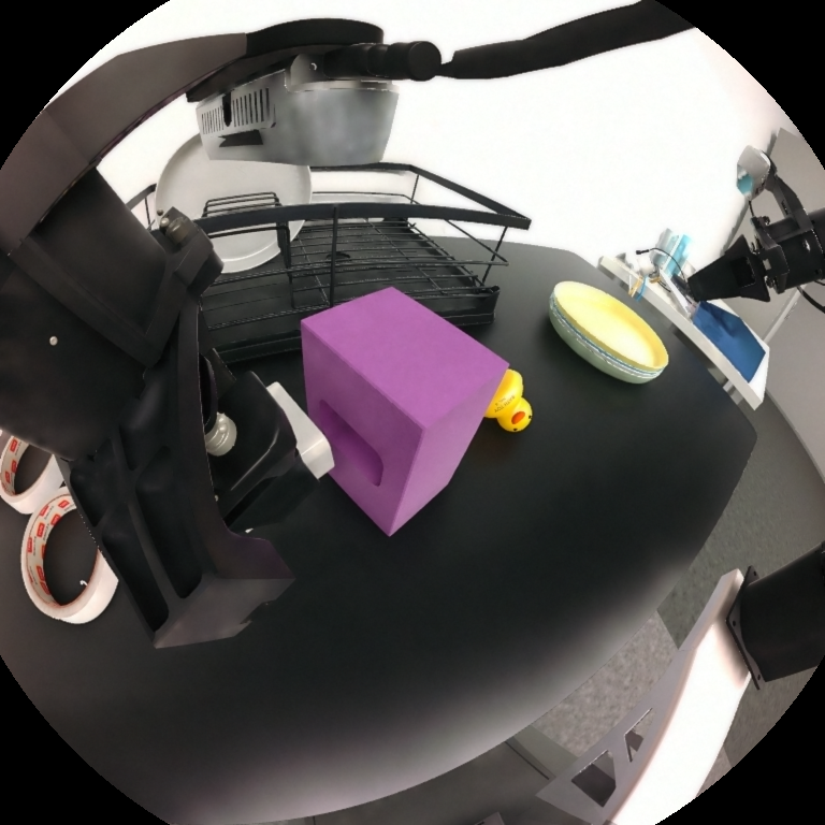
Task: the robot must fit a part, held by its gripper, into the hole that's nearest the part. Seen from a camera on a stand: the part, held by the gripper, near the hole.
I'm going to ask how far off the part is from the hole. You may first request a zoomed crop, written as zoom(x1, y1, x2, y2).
zoom(210, 310, 460, 560)
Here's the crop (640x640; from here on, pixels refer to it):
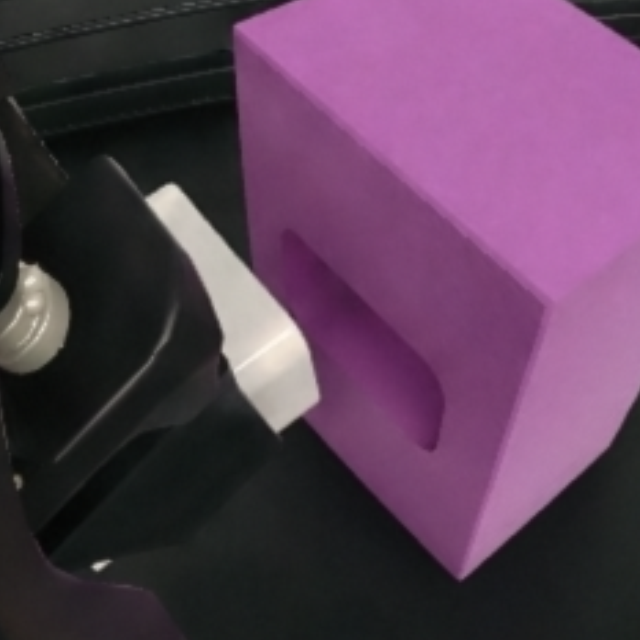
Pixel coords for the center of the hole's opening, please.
(356, 341)
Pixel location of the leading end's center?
(241, 291)
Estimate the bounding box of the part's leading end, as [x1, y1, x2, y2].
[164, 170, 323, 411]
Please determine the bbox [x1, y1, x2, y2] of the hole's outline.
[281, 231, 444, 451]
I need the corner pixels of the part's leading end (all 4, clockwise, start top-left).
(164, 170), (306, 334), (323, 411), (193, 259)
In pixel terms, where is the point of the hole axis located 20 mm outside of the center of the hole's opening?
(272, 398)
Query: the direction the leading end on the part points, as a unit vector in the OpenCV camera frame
[0.71, -0.53, 0.47]
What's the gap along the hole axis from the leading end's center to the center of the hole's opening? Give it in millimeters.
14.4 mm
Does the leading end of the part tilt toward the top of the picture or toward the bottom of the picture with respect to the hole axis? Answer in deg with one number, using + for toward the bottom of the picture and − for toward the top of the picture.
-2
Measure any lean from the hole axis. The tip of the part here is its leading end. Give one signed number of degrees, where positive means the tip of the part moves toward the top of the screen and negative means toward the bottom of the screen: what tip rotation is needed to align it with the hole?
-2
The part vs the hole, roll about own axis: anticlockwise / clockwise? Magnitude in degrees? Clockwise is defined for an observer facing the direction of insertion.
0 degrees
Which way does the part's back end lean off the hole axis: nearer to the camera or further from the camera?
Further
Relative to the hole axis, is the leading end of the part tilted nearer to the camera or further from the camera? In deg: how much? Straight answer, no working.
Nearer, 5 degrees
